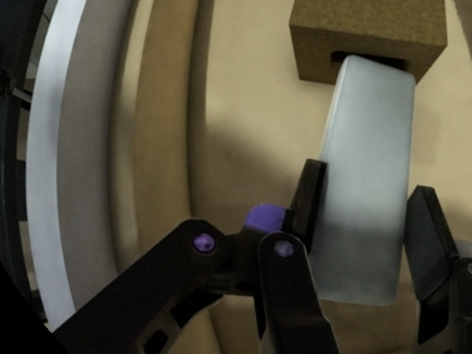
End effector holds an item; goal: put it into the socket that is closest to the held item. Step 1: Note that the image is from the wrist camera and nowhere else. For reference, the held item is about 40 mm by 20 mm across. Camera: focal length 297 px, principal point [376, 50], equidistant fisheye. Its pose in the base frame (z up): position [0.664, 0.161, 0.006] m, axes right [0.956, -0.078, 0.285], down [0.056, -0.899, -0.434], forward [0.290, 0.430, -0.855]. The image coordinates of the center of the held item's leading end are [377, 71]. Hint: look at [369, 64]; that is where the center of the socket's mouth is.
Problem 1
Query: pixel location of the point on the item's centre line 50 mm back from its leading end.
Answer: [364, 156]
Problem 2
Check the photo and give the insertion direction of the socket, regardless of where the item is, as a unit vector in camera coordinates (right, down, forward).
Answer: [0.07, -0.88, 0.47]
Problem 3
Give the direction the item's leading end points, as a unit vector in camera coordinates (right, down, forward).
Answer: [0.12, -0.73, 0.67]
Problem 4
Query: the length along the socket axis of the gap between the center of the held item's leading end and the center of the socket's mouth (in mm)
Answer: 4 mm
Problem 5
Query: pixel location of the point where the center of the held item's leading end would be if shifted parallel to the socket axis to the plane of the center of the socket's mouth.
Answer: [378, 64]
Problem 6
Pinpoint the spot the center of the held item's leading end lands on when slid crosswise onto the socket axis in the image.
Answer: [368, 70]
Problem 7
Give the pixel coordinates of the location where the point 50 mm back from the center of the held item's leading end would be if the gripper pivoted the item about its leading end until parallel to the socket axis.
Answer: [371, 163]
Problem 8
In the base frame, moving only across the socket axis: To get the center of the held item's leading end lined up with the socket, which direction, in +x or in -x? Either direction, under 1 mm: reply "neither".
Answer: -x
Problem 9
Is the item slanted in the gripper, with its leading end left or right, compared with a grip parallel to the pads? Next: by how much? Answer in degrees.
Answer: 0°
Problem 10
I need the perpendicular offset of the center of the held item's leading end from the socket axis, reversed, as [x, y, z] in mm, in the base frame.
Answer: [-4.8, 0.7, -1.5]
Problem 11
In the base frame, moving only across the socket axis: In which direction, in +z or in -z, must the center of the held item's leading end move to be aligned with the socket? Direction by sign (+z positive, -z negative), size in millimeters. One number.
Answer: -2
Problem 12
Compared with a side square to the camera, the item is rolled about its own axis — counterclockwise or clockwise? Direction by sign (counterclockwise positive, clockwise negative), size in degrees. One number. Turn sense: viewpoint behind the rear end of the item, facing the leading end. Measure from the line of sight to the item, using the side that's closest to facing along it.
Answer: -15
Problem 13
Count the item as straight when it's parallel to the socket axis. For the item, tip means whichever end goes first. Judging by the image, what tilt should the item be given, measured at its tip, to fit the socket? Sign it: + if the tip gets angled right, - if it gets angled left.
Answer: -4°
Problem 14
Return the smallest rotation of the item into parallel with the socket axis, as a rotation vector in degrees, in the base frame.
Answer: [12, -2, 7]
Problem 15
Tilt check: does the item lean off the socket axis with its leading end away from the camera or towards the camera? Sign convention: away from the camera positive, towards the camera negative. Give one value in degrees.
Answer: 14
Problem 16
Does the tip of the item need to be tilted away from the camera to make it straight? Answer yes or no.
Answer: no
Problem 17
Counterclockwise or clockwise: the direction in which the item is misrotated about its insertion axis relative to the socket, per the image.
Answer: clockwise
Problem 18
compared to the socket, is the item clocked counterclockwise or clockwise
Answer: clockwise
